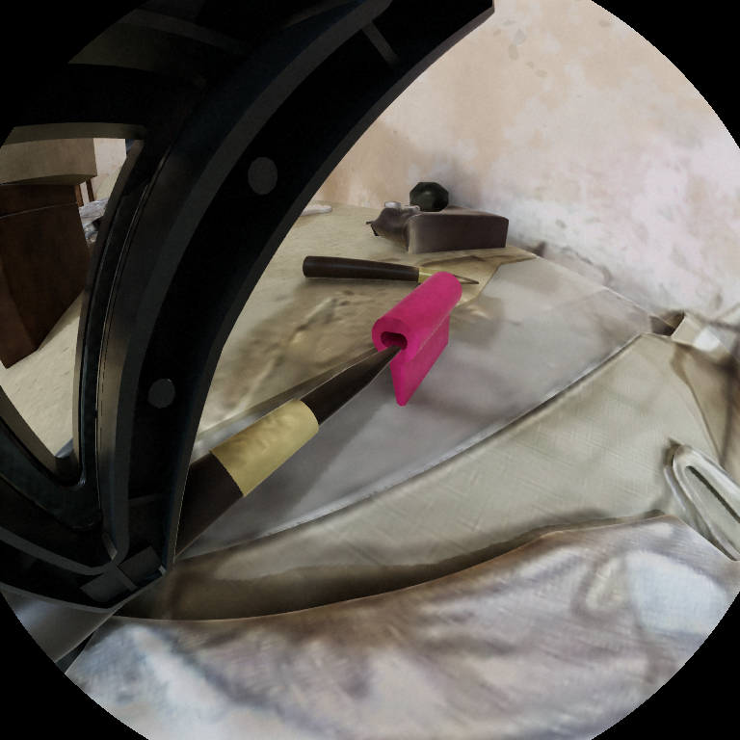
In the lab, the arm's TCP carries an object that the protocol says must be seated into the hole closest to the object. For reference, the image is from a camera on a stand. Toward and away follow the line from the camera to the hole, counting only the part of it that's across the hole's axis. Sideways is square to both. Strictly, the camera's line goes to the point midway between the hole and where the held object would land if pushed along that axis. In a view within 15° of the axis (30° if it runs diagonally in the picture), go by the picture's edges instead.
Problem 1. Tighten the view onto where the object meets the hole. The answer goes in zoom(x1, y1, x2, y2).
zoom(310, 270, 470, 430)
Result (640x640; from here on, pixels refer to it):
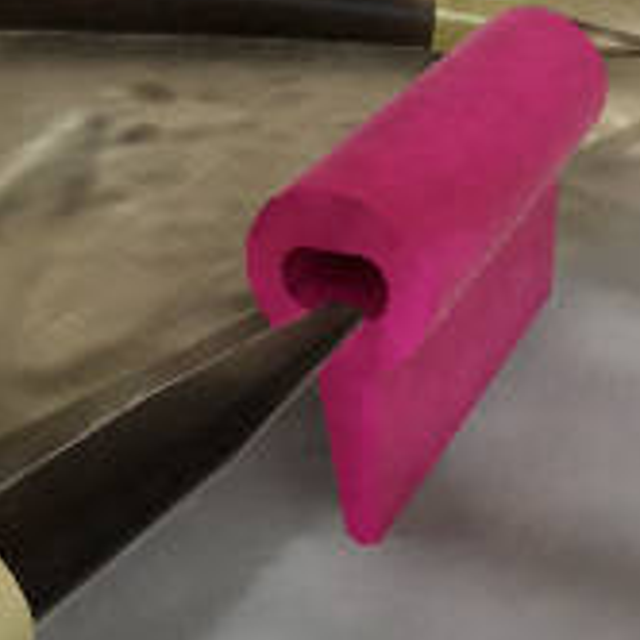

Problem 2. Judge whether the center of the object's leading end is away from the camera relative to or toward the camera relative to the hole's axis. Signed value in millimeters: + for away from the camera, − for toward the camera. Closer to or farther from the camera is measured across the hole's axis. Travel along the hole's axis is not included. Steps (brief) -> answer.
Leading end at (345, 311), hole at (334, 283)
Gap along the axis ≈ 6.3 mm
Pushed straight in, it lands at (387, 266)
Its miss has a component of 49.1 px toward the camera
Scale that way ≈ 11.11 px/mm
Offset = 49.1 / 11.11 = 4.4 mm
Answer: -4.4

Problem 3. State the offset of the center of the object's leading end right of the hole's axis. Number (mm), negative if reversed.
1.8
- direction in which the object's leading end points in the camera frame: [0.60, -0.45, 0.66]
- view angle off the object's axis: 42°
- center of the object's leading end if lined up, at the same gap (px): (291, 327)
